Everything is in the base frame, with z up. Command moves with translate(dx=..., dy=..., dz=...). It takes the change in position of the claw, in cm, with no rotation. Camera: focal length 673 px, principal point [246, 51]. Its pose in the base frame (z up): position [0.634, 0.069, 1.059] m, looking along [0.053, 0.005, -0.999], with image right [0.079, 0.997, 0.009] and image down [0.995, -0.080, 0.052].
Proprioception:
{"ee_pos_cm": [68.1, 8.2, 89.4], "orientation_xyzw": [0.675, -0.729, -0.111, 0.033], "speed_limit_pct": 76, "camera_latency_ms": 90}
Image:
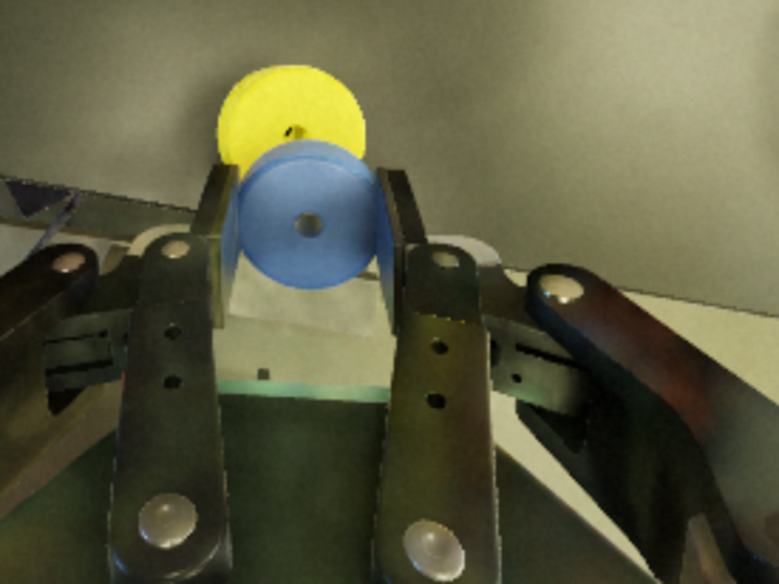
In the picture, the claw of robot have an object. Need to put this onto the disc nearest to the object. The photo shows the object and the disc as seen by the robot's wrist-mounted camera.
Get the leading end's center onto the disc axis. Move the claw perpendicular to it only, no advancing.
translate(dx=-1.6, dy=-0.1, dz=0.0)

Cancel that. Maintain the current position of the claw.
translate(dx=0.0, dy=0.0, dz=0.0)
